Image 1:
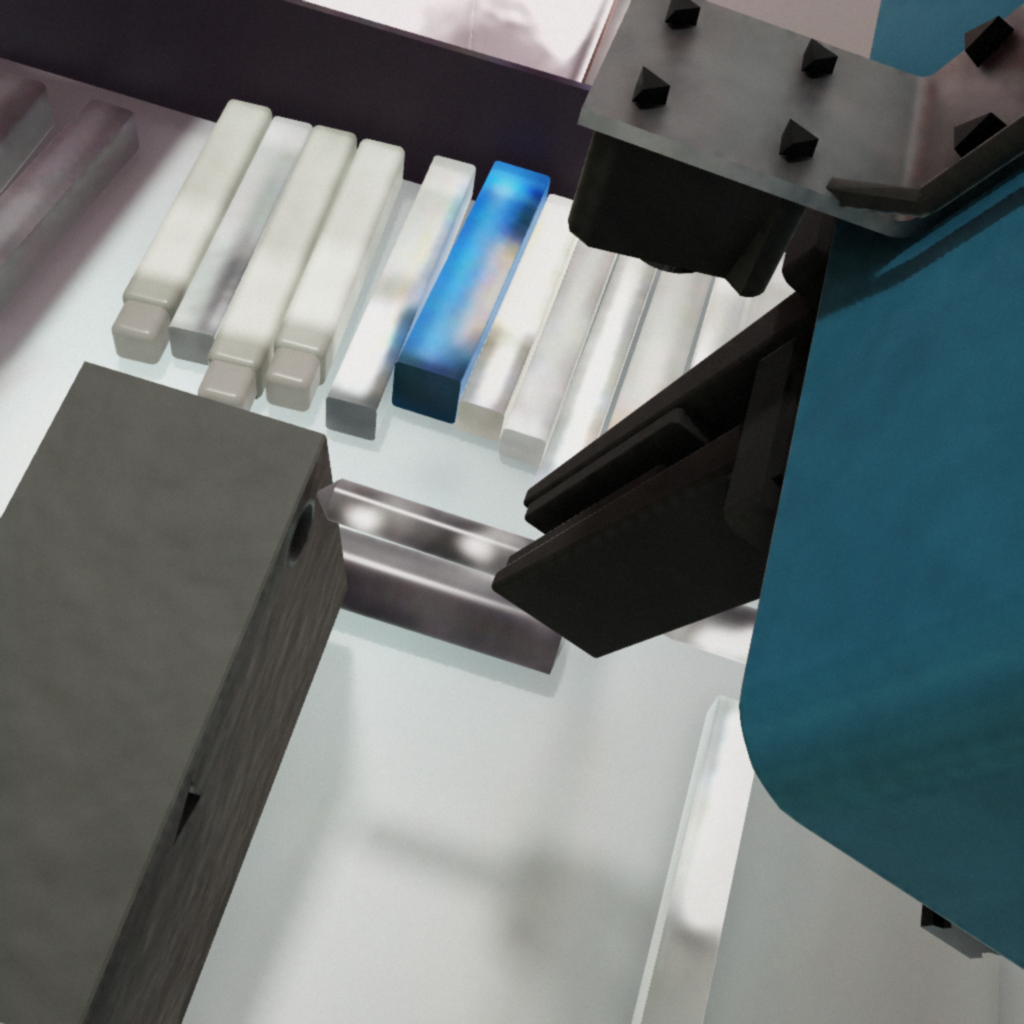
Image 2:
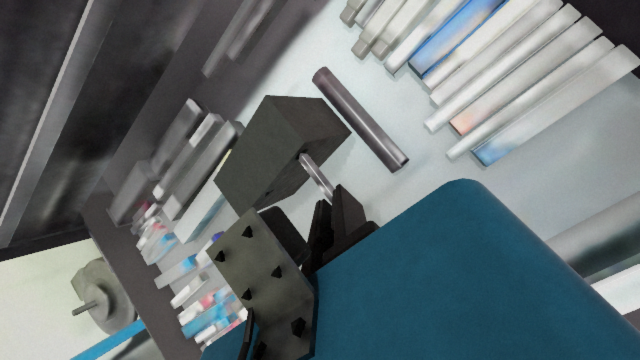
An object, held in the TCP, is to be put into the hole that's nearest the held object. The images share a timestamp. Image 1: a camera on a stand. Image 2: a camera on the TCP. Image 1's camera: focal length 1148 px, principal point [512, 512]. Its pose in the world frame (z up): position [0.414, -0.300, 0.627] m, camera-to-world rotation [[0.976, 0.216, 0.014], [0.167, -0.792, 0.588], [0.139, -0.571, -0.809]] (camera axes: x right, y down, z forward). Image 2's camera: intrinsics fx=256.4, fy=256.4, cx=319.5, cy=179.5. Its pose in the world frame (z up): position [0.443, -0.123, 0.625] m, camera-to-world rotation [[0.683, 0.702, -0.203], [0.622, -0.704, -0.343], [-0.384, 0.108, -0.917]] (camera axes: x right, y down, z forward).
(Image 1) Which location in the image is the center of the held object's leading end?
[317, 493]
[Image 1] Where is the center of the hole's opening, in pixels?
[301, 533]
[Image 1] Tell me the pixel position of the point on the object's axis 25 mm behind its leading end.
[449, 536]
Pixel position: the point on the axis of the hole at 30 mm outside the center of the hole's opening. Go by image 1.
[456, 581]
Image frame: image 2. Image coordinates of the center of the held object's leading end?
[300, 153]
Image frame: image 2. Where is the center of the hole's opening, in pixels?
[301, 154]
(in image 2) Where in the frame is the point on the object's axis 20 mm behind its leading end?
[316, 175]
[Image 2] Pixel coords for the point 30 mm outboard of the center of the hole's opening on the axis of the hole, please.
[325, 184]
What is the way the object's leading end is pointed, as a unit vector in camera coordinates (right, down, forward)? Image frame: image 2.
[-0.60, -0.78, 0.16]
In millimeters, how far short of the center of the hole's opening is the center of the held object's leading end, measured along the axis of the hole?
2 mm
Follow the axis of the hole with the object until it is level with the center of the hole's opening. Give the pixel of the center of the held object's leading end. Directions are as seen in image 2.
[298, 151]
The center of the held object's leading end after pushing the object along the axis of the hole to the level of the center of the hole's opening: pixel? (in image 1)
[307, 490]
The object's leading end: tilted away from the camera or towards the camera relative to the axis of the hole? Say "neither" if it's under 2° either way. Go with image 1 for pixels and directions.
neither
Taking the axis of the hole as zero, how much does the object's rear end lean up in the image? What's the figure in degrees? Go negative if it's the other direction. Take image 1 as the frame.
-1
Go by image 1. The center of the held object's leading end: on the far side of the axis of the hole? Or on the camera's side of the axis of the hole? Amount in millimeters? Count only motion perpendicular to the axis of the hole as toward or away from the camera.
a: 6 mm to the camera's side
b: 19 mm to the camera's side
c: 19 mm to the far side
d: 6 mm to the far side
a
